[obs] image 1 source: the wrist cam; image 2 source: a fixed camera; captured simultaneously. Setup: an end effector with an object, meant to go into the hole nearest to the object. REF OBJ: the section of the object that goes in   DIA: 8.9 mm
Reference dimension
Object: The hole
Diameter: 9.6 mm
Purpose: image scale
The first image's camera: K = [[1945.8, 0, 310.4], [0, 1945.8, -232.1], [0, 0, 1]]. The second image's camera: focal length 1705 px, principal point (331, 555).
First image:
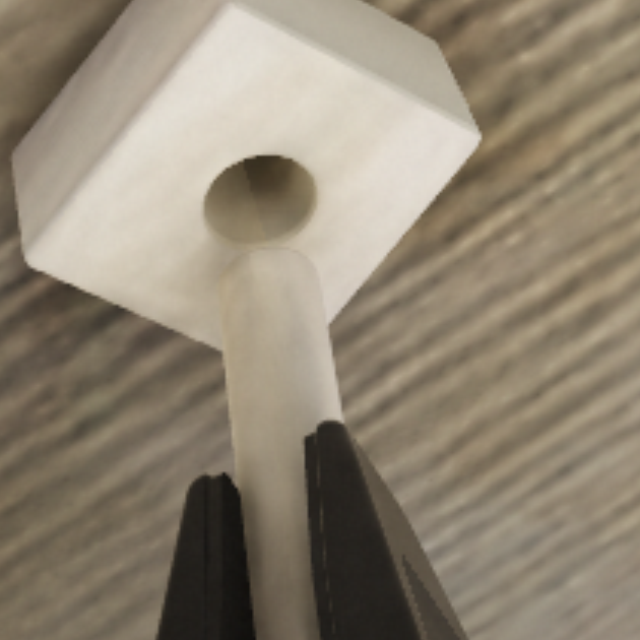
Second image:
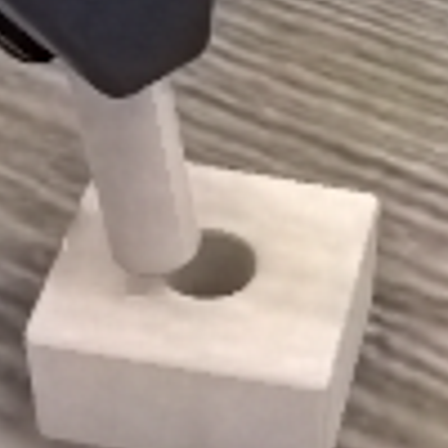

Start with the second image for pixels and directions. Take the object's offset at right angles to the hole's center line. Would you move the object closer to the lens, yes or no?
No

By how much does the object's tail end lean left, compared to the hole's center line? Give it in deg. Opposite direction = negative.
7

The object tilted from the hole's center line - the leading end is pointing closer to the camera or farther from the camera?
closer

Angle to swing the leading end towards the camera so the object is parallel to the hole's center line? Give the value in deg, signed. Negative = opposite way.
-2

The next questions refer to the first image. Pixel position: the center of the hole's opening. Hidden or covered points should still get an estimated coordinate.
(260, 205)

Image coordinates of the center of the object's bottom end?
(267, 280)

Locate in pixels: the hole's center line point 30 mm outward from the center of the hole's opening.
(339, 464)

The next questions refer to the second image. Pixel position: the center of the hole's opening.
(207, 261)

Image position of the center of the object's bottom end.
(156, 249)

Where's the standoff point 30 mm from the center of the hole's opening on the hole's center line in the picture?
(198, 4)

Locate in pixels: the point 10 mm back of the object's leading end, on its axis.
(138, 167)

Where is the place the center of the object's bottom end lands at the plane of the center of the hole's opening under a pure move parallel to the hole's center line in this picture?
(157, 274)

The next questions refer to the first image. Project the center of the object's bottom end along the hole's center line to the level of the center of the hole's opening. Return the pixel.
(259, 254)
